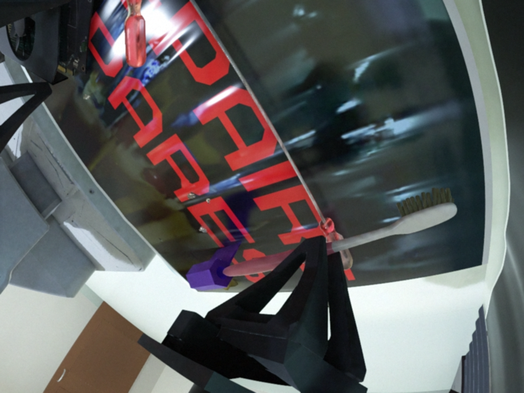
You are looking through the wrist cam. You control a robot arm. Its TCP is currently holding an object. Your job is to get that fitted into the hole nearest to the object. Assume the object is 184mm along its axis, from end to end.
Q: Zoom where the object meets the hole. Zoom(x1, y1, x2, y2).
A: zoom(170, 220, 270, 320)
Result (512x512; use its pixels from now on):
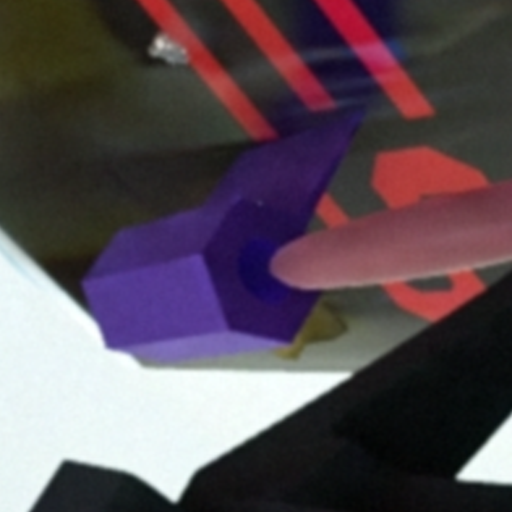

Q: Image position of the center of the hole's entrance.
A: (265, 271)

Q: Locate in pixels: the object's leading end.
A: (276, 269)

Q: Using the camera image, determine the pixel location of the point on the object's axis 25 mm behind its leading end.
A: (367, 250)

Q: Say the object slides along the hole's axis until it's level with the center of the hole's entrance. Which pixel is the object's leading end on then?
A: (247, 276)

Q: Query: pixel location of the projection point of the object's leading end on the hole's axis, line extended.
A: (295, 264)

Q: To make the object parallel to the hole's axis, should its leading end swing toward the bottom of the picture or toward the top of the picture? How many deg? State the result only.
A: 1° down

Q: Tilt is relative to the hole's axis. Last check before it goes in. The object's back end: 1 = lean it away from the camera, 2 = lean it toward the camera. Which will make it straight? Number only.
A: 1

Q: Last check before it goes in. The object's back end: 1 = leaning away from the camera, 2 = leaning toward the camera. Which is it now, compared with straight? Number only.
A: 2

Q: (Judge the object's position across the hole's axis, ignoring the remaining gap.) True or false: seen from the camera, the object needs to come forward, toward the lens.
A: False

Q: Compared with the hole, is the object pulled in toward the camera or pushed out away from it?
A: Pulled in

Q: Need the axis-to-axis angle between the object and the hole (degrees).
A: 2
